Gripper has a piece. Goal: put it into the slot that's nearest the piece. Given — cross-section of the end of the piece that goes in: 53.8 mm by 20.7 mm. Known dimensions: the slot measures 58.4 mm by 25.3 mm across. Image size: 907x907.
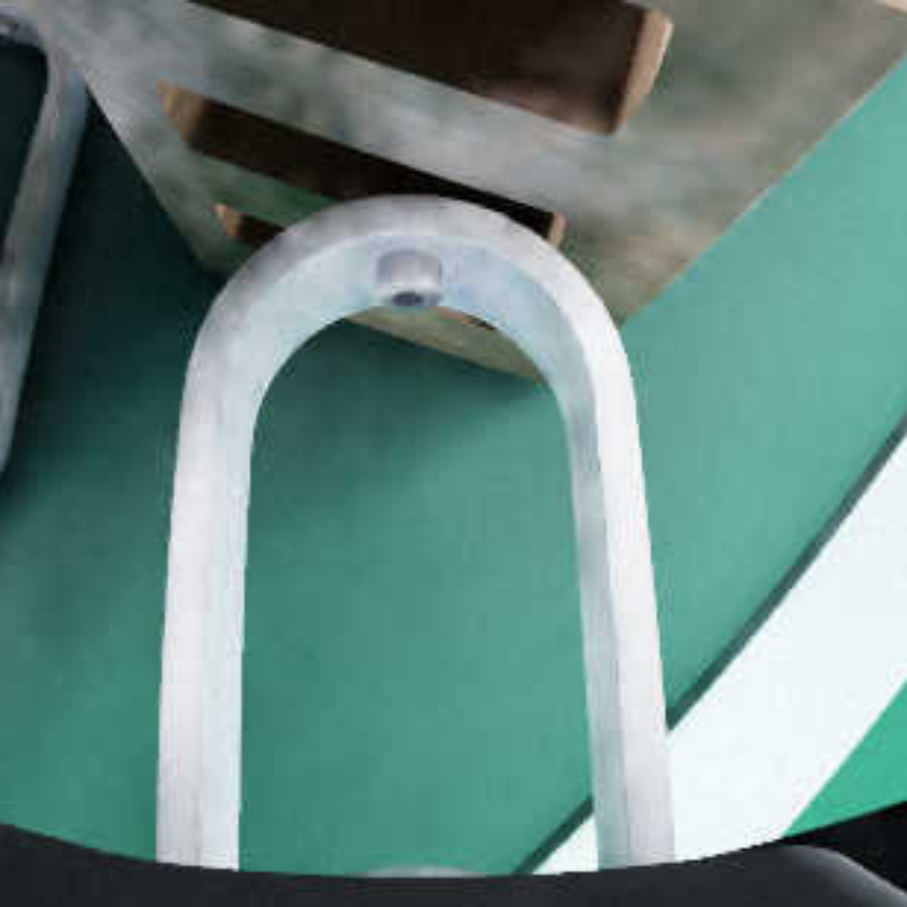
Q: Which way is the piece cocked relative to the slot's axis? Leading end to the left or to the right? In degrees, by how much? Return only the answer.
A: left, 16 deg
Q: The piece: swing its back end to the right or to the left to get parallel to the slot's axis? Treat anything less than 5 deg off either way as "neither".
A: left
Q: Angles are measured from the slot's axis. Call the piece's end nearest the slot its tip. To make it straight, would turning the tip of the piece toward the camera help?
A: Yes
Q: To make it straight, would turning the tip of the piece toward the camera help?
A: Yes
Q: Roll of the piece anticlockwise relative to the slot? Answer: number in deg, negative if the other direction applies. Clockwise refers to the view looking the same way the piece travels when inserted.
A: +4
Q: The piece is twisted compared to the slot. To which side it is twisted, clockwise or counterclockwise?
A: Counterclockwise
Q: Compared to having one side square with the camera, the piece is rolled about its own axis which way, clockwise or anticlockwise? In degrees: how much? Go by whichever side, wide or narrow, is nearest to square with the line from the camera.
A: anticlockwise, 1 deg
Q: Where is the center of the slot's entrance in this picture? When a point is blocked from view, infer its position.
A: (356, 180)
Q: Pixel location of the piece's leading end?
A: (408, 223)
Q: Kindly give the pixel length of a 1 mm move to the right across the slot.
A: 7.2
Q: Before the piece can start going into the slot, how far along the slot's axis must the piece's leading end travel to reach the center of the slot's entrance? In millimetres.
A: 3.7 mm
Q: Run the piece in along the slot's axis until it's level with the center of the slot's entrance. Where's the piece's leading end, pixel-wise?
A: (417, 199)
